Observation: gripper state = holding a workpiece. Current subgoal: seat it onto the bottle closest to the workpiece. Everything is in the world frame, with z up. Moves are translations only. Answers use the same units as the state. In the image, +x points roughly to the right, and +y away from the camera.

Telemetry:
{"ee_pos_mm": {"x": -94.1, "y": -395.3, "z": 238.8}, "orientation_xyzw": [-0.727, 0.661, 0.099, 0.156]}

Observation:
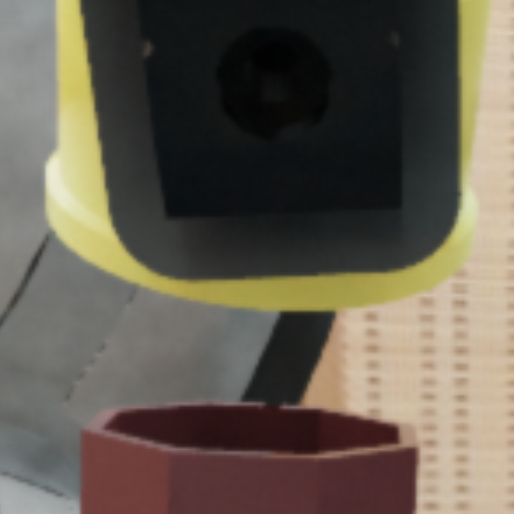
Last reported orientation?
[-0.727, 0.661, 0.099, 0.156]
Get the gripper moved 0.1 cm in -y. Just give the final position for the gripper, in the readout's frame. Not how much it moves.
{"x": -94.1, "y": -396.3, "z": 238.8}
